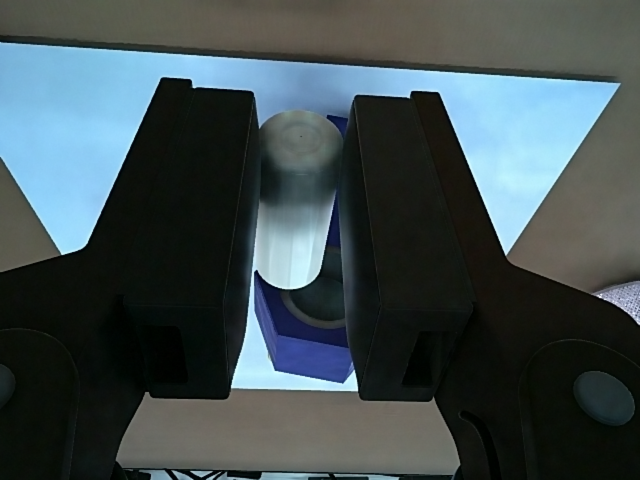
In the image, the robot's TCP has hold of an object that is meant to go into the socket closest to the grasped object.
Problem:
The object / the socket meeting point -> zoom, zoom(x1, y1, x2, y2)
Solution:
zoom(100, 0, 460, 360)
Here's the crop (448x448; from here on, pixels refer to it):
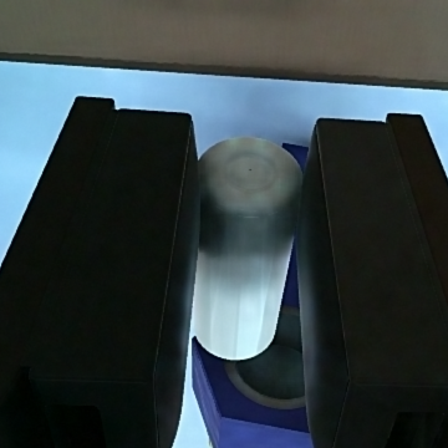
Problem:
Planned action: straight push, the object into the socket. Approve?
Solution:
No. Shift the object 10 mm right and 4 mm away from the camera. Then guide it straight in.
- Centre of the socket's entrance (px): (282, 354)
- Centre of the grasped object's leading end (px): (234, 324)
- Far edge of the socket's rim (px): (287, 313)
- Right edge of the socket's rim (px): (331, 361)
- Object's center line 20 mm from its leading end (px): (241, 257)
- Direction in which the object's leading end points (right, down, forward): [-0.10, 0.57, 0.82]
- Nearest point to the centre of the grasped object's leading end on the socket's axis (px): (291, 314)
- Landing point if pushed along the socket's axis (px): (231, 364)
